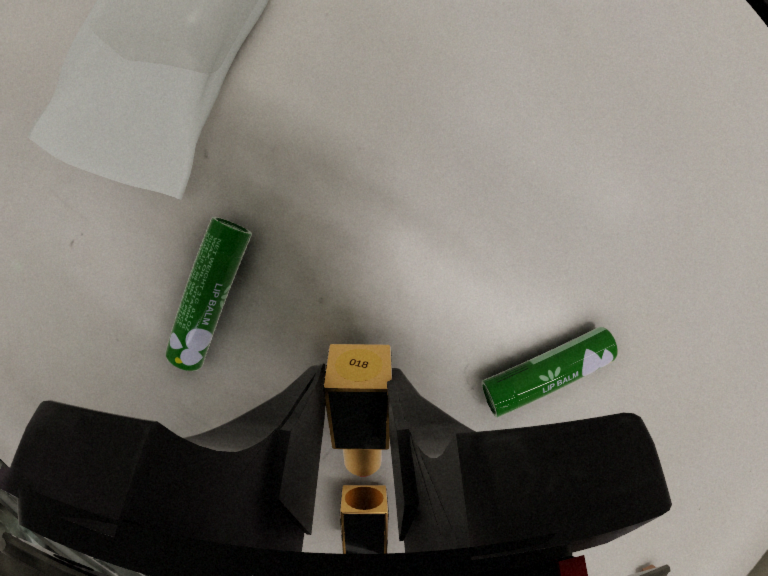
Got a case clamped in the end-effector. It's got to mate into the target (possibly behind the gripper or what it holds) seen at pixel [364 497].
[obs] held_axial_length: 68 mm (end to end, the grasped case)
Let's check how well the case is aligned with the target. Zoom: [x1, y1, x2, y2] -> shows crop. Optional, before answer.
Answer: [230, 320, 450, 540]
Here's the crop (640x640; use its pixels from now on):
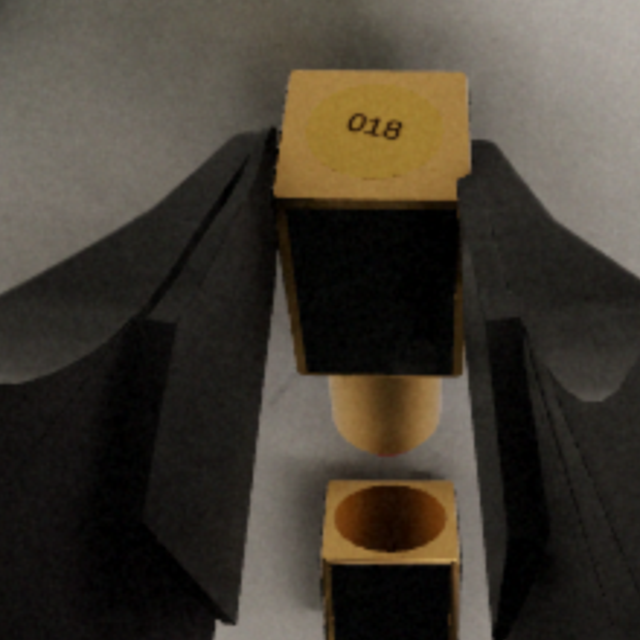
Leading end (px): (387, 425)
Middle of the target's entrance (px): (390, 517)
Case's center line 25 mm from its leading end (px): (383, 339)
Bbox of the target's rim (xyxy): [334, 485, 446, 552]
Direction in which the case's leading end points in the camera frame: [-0.02, 0.85, 0.53]
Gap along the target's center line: 20.4 mm
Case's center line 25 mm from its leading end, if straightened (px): (385, 293)
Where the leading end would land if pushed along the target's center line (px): (388, 519)
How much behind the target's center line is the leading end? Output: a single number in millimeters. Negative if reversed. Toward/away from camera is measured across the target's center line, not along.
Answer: -0.7
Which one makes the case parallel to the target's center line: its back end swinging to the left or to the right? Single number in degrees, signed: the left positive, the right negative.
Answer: -1
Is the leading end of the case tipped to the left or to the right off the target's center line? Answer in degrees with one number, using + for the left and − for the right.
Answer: -1
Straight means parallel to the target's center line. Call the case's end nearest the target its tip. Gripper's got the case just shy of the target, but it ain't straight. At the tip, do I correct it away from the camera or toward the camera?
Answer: Toward
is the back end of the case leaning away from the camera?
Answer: no
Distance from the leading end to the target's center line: 0.7 mm
